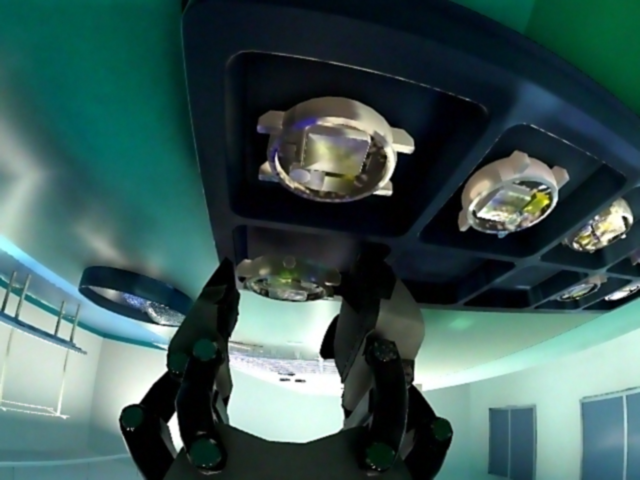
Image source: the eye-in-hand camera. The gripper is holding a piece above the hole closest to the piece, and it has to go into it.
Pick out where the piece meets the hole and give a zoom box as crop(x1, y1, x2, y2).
crop(160, 80, 510, 430)
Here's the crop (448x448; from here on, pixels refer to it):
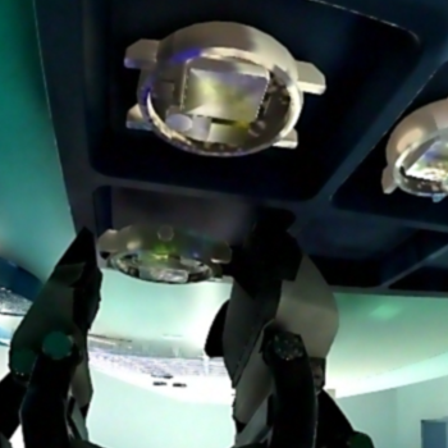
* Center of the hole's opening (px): (184, 240)
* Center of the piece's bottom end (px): (166, 242)
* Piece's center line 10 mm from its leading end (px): (163, 270)
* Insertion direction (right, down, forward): [0.05, -0.87, 0.48]
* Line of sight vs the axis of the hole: 66.4°
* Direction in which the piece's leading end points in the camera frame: [0.06, -0.89, 0.45]
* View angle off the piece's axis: 68.7°
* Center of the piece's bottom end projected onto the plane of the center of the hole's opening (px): (166, 236)
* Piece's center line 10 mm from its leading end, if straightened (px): (163, 269)
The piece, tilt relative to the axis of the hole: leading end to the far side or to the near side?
Near side
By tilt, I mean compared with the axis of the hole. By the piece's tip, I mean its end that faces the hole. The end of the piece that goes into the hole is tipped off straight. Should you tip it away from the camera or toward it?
away
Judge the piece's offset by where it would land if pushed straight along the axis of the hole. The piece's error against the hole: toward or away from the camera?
Toward
